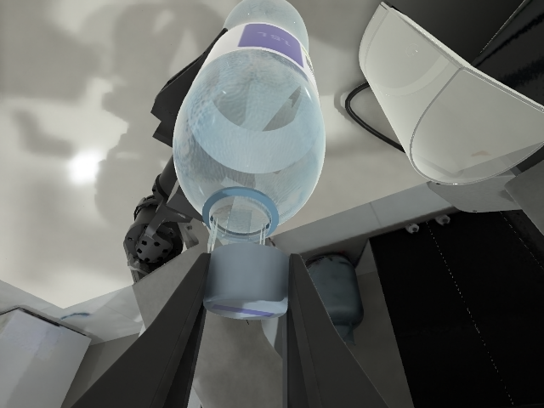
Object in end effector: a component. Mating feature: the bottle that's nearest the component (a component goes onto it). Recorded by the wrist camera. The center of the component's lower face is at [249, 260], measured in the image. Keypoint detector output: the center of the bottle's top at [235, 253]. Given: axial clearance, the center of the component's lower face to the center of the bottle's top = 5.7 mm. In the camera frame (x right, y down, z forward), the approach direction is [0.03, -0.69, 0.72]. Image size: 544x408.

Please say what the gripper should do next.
Tilt the component's rear end 12° nearer to the camera, pivoting on its leading end. Move the component 5.5 mm to the left and 4.5 mm further from the camera. Then slide it straight on.
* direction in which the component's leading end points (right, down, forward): [0.04, -0.83, 0.56]
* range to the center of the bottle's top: 11.5 cm
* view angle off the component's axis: 67°
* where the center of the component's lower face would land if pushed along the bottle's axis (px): [251, 248]
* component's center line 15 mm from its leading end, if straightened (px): [246, 299]
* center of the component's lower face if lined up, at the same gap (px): [233, 266]
